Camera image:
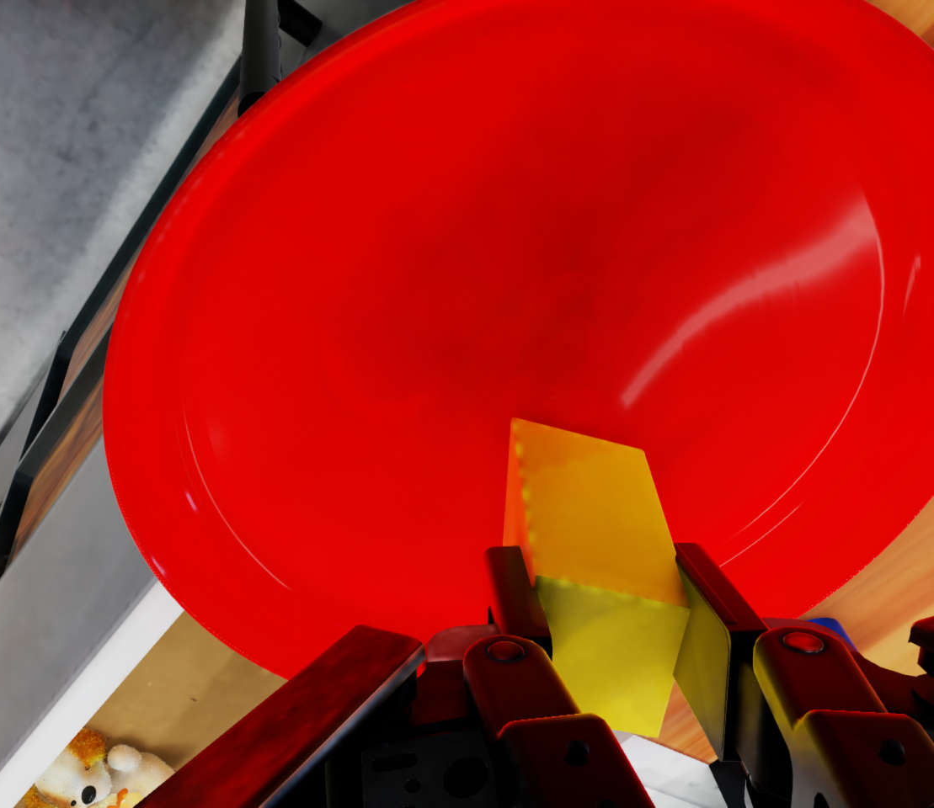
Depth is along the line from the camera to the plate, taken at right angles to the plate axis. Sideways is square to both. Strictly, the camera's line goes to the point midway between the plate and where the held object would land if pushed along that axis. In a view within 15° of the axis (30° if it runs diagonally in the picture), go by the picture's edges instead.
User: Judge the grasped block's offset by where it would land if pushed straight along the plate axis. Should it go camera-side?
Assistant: Yes.

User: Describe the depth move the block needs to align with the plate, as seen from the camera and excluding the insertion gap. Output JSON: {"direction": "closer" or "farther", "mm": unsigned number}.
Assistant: {"direction": "closer", "mm": 12.4}

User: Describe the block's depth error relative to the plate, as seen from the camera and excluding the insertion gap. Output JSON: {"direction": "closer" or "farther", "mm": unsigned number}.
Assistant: {"direction": "farther", "mm": 12.4}

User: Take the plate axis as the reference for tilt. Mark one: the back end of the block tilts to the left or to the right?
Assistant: left

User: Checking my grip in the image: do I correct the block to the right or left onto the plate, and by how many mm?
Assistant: Right, 4.3 mm
